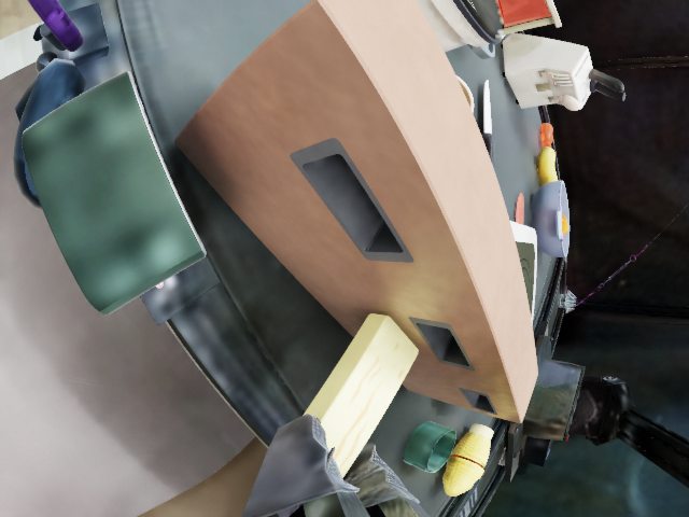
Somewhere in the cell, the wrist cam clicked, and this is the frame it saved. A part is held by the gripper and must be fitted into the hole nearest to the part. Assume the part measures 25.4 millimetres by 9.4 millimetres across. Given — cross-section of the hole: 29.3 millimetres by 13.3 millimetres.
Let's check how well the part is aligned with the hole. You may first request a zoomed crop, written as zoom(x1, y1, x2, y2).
zoom(290, 247, 560, 517)
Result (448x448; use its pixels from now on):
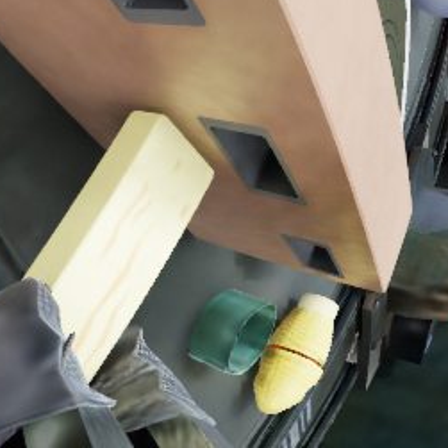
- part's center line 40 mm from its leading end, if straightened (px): [89, 296]
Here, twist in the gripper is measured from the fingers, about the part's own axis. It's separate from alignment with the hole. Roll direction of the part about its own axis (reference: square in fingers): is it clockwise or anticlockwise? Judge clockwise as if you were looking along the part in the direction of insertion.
anticlockwise
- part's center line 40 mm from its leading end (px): [84, 293]
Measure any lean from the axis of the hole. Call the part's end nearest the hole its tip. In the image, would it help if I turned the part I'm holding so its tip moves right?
No
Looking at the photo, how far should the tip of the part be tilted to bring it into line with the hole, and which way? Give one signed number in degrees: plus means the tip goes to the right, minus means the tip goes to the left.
-2°
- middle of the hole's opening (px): [257, 165]
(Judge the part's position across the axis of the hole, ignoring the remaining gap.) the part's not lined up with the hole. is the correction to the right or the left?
to the right
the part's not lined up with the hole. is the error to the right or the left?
to the left
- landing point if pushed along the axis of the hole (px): [179, 135]
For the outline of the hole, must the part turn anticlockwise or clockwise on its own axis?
clockwise
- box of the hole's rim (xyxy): [208, 125, 299, 198]
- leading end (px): [177, 141]
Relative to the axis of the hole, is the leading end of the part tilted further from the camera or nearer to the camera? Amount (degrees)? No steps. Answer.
0 deg
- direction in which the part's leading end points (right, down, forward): [0.53, -0.73, 0.43]
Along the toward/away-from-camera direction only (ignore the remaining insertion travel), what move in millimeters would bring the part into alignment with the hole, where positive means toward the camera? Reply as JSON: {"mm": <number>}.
{"mm": 3.9}
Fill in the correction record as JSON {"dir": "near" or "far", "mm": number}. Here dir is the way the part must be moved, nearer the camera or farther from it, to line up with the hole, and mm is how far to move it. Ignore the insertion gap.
{"dir": "near", "mm": 3.9}
